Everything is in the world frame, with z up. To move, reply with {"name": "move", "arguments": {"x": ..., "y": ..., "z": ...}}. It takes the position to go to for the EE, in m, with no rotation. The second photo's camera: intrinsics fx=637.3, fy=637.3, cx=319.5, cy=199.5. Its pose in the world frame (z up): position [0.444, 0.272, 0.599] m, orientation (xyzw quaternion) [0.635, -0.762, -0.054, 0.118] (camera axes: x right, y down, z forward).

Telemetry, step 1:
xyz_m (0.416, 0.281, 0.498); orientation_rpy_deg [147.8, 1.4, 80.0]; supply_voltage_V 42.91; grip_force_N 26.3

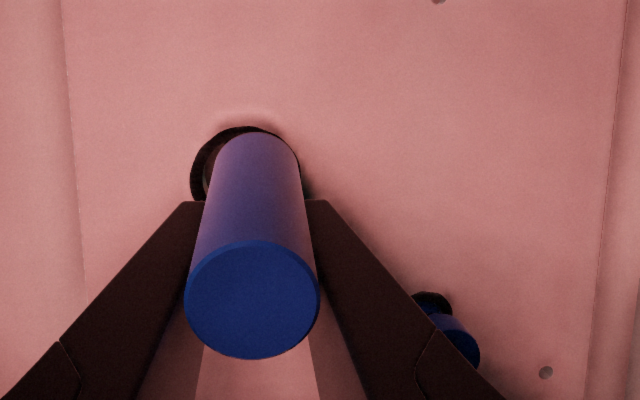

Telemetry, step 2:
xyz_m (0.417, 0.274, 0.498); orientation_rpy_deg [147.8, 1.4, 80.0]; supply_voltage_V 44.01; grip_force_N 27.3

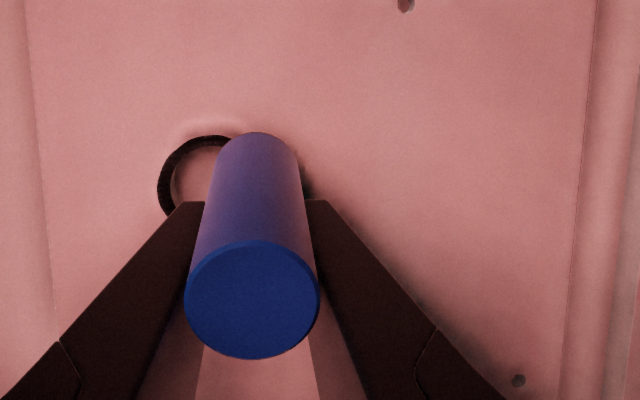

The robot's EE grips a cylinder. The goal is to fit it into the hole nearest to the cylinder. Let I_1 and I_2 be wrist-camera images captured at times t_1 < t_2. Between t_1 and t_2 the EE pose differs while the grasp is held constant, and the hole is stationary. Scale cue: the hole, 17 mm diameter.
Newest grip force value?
27.3 N
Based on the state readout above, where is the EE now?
(0.417, 0.274, 0.498)
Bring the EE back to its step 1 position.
{"name": "move", "arguments": {"x": 0.416, "y": 0.281, "z": 0.498}}
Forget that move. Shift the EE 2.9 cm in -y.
{"name": "move", "arguments": {"x": 0.417, "y": 0.245, "z": 0.498}}
